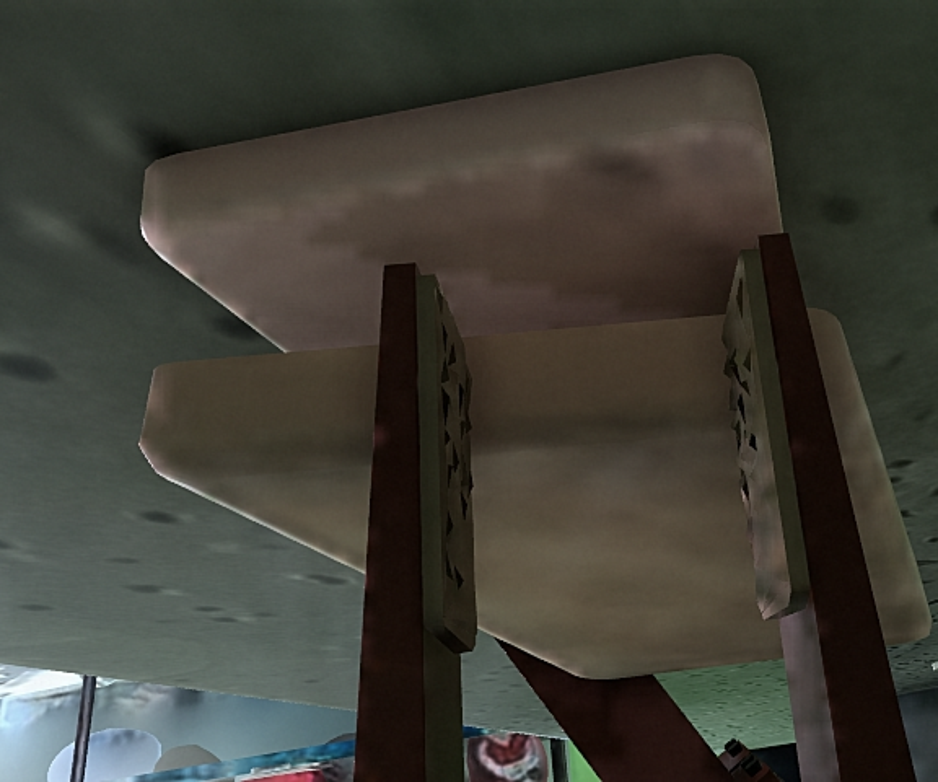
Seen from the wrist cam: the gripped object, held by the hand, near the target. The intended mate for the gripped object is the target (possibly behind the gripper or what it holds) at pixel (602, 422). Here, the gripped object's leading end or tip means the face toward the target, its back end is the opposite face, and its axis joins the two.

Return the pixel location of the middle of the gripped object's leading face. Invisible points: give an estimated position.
(635, 500)

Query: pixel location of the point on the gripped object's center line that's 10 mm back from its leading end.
(641, 551)

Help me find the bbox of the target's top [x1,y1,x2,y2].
[129, 83, 821, 557]

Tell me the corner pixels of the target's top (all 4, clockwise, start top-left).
(129, 240), (762, 83), (821, 506), (539, 557)

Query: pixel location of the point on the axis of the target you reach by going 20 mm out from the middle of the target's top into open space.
(614, 524)

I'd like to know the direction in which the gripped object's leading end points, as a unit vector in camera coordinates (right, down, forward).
[-0.09, -0.84, 0.53]

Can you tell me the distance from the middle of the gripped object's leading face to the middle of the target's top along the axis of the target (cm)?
1.6

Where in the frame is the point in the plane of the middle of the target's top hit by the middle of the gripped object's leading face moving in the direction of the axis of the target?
(624, 418)

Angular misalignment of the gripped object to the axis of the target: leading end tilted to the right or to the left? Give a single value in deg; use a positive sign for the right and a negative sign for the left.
1.4

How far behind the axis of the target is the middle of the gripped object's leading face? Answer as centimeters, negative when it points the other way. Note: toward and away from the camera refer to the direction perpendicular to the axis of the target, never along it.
0.0

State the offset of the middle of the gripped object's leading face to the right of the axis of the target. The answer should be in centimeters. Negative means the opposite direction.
0.4

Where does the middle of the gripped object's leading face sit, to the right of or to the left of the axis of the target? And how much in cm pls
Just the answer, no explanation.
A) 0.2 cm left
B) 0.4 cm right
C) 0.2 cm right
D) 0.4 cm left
B

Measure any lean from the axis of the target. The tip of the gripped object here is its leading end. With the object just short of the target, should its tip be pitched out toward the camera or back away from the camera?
Out toward the camera

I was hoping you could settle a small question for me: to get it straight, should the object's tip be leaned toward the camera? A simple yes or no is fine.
Yes
